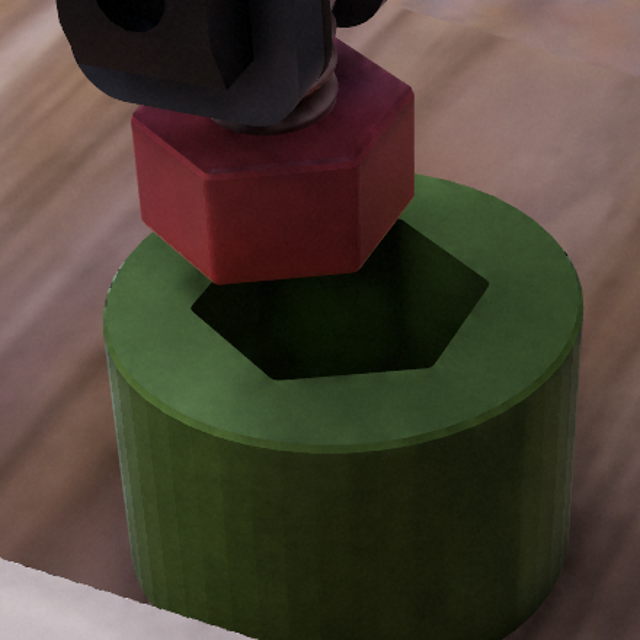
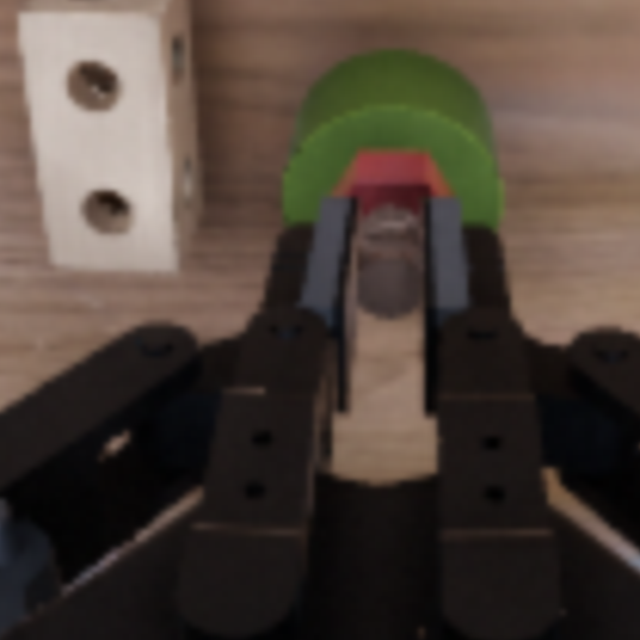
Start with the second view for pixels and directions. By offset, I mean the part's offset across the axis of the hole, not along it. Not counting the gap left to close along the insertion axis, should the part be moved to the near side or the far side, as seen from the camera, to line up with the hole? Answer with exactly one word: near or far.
far
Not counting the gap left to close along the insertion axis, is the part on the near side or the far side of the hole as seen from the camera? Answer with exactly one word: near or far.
near
